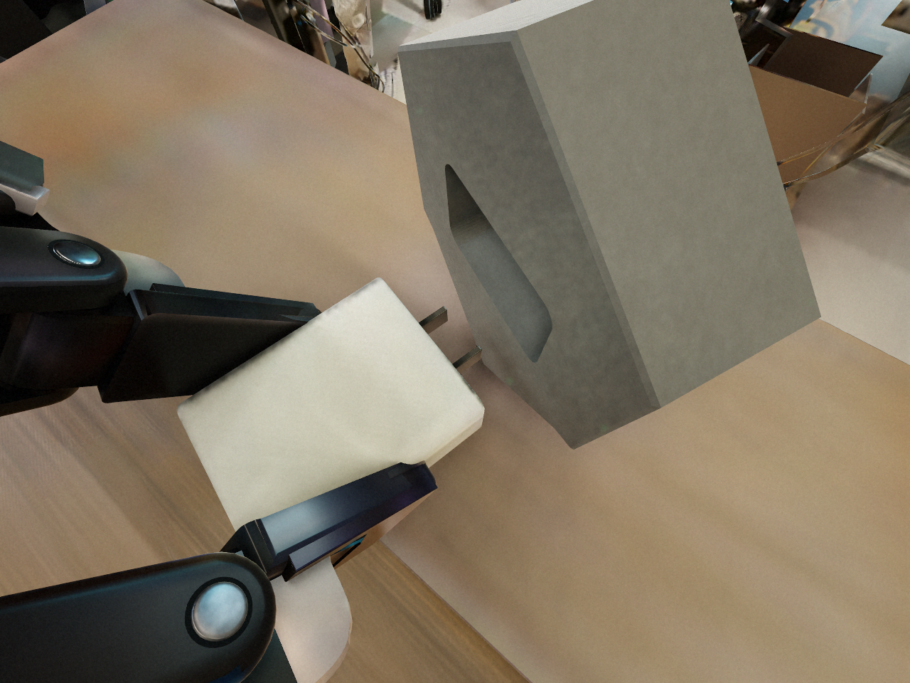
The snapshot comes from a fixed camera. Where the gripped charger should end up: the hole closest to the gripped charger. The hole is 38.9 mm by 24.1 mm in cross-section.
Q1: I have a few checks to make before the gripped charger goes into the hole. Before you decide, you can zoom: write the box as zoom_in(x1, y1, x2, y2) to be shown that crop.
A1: zoom_in(120, 80, 640, 600)
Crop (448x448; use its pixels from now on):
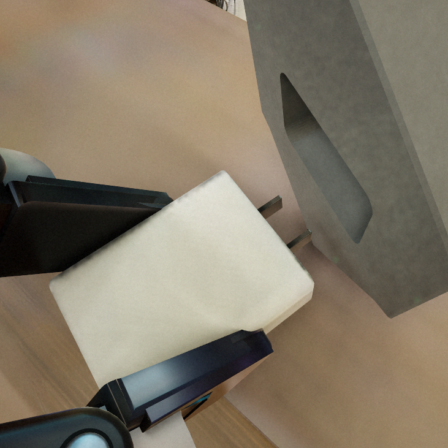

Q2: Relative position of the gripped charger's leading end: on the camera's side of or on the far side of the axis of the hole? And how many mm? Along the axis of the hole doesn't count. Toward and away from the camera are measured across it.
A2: far side, 14.6 mm

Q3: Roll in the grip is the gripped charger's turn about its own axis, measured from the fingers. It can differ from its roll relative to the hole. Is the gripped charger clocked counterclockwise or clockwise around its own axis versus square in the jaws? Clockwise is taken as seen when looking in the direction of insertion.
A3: clockwise

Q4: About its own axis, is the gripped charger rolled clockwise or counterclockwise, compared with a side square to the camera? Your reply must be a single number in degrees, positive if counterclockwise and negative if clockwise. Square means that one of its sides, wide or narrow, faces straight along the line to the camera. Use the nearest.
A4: +19.7

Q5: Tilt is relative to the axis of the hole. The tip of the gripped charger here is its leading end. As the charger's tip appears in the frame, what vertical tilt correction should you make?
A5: Tip tilted down

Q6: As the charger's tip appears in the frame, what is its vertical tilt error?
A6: Tip tilted up

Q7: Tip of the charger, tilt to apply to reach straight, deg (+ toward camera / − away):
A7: 6.1°

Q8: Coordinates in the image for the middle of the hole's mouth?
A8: (320, 161)

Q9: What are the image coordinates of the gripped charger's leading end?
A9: (295, 217)

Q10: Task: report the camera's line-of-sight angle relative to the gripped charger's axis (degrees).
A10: 75.2°

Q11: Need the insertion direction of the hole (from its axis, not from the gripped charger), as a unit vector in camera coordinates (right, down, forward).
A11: [0.89, -0.44, 0.13]

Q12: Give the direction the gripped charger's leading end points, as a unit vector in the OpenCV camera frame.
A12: [0.79, -0.57, 0.23]

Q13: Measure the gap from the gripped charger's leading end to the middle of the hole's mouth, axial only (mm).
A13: 8.5 mm

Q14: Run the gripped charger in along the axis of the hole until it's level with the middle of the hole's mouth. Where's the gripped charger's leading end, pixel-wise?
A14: (322, 203)

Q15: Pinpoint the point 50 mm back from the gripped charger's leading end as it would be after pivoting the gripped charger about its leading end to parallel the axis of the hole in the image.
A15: (120, 304)
